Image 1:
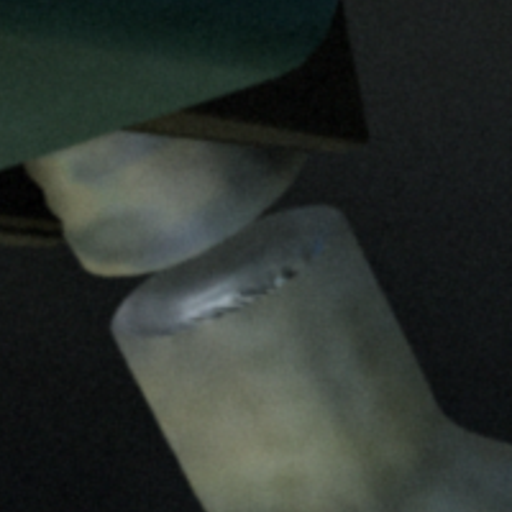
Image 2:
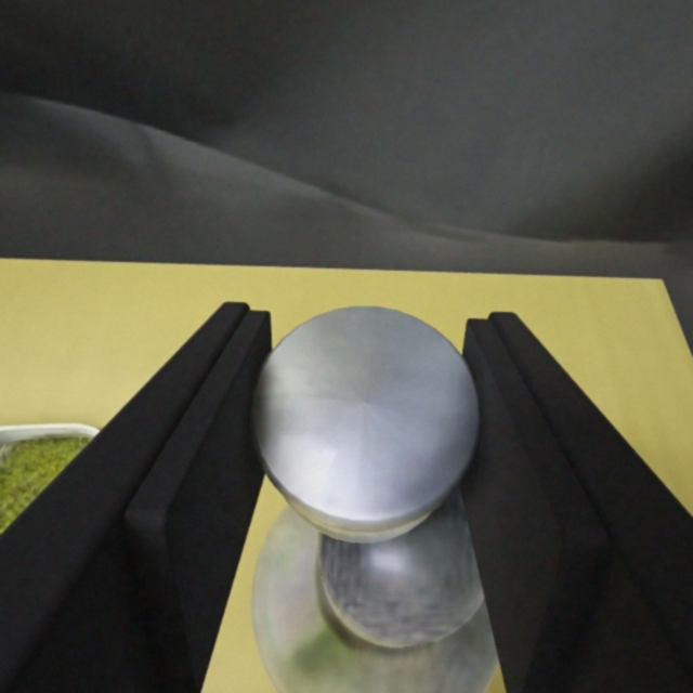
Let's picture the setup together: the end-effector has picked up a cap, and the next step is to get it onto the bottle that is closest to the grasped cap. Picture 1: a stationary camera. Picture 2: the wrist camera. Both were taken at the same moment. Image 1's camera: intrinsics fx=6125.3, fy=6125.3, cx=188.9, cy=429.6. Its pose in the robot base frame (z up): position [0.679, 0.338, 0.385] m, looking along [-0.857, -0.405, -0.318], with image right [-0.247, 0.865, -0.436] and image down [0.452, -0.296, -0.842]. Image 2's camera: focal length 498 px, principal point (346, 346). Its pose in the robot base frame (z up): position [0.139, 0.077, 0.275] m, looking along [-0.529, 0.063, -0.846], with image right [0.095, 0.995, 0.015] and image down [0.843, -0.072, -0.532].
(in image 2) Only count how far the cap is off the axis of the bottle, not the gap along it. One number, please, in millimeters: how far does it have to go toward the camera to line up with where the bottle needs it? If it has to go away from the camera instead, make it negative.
+11 mm
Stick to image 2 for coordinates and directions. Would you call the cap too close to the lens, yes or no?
No
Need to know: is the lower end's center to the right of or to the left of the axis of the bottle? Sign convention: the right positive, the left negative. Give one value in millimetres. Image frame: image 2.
-10
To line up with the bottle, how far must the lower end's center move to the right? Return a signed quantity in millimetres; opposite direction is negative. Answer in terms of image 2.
10
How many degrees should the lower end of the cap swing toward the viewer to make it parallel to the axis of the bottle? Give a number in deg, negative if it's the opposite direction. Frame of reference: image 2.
7
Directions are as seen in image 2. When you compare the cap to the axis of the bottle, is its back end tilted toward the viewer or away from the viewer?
Toward
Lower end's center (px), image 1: (201, 199)
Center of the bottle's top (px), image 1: (227, 273)
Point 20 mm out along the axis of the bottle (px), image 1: (143, 108)
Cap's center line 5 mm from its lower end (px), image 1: (178, 162)
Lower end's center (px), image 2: (362, 448)
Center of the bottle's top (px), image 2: (405, 542)
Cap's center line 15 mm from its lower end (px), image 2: (364, 420)
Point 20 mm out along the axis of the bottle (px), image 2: (424, 509)
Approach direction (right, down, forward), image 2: [-0.01, 0.53, 0.85]
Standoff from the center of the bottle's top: 4 mm
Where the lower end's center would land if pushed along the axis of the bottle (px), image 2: (361, 456)
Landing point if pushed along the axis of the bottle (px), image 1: (217, 230)
